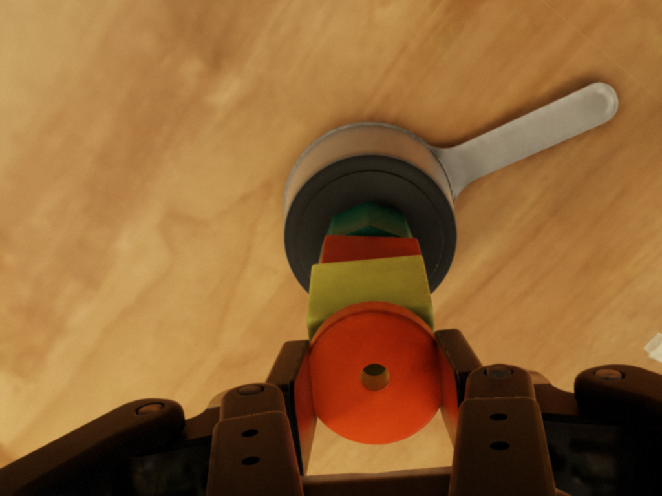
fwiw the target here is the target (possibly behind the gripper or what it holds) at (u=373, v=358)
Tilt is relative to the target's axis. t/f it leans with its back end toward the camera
true
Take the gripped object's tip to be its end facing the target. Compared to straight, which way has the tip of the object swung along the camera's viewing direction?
Away from the camera
